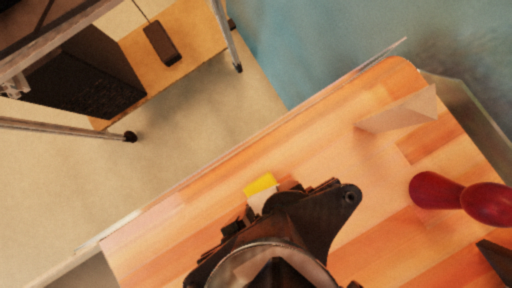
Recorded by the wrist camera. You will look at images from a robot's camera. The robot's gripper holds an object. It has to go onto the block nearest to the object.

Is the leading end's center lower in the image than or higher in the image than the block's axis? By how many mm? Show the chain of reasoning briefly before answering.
Leading end at (271, 205), block at (264, 195)
Gap along the axis ≈ 9.6 mm
Pushed straight on, it lands at (271, 202)
Its miss has a component of 7.7 px down in the image
Scale that way ≈ 1.12 px/mm
Offset = 7.7 / 1.12 = 6.9 mm
=> lower, 6.9 mm
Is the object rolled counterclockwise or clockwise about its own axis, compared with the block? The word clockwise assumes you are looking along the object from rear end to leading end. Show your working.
Across its leading end, its midline runs from (255, 212) to (286, 198)
Matched to the block, that would run from (257, 214) to (285, 196)
So it's rolled about 8° clockwise
=> clockwise
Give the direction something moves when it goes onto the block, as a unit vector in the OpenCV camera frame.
[0.08, 0.07, 0.99]
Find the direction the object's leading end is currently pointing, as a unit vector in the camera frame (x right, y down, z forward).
[0.10, 0.08, 0.99]
